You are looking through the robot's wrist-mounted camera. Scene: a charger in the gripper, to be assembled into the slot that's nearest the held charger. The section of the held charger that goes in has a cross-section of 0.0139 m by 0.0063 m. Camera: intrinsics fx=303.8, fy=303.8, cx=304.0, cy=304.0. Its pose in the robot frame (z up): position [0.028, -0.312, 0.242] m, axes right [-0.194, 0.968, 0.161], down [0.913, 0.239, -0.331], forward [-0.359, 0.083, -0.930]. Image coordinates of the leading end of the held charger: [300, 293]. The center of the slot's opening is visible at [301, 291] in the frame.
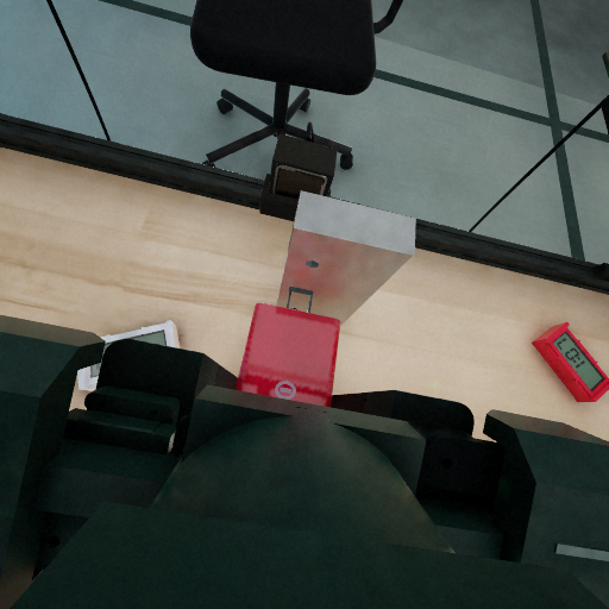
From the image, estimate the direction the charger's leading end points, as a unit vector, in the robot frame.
[-1.00, -0.03, -0.03]
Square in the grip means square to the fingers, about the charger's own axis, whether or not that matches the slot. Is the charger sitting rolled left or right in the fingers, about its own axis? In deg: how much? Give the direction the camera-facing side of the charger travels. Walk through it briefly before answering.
Across its leading end, its midline runs from [289, 291] to [312, 296]
Square in the fingers, that would run from [289, 291] to [312, 296]
So it's rolled about 0°
So: 0°
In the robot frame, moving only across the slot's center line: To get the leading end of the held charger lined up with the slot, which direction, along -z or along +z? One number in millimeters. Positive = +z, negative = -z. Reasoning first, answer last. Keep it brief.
Move right ≈ 0.0 mm, along [-0.04, 1.00, 0.09]
Move to the far side ≈ -3.0 mm, along [0.00, 0.09, -1.00]
z: 0.0 × 0.09 + -3.0 × -1.0 = 3.0 mm
So: 3.0
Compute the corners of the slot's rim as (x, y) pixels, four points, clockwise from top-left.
[289, 286], [314, 291], [312, 295], [288, 290]
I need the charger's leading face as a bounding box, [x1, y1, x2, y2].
[288, 289, 313, 298]
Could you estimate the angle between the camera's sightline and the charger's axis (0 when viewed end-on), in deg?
65
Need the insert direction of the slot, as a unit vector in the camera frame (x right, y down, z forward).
[0.15, -0.92, 0.36]
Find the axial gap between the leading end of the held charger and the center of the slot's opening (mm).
0.4
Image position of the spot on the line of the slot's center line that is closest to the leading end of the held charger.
[301, 291]
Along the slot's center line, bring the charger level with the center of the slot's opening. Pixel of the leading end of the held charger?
[300, 293]
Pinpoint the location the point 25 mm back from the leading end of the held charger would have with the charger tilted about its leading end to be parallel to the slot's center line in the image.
[293, 333]
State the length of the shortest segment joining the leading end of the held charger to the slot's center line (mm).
3.0
